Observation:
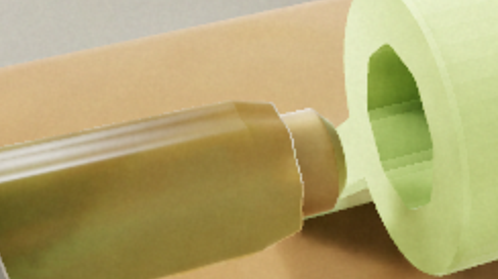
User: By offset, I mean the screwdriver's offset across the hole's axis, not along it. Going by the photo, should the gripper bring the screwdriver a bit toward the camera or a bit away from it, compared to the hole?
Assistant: A bit toward the camera, 1 mm.

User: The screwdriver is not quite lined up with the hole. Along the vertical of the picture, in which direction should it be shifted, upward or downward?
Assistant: Upward
